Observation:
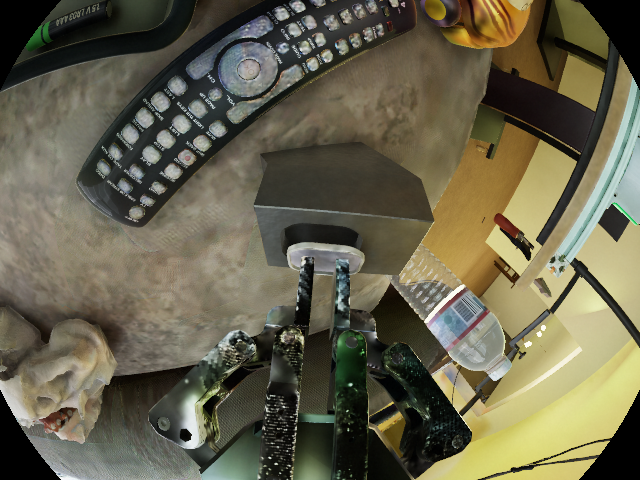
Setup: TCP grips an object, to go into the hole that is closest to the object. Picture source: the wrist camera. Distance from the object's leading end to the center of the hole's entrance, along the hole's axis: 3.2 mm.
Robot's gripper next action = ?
Swing the object's back end 8° closer to the camera, pivoting on its leading end. Shift the object 2.9 mm left and 5.8 mm closer to the camera. Then slide it straight in.
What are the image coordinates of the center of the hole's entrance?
[320, 246]
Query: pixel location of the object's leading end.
[325, 258]
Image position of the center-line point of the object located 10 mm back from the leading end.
[323, 275]
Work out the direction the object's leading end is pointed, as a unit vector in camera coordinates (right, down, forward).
[0.08, -0.88, 0.47]
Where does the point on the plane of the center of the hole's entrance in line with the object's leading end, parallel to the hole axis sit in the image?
[325, 253]
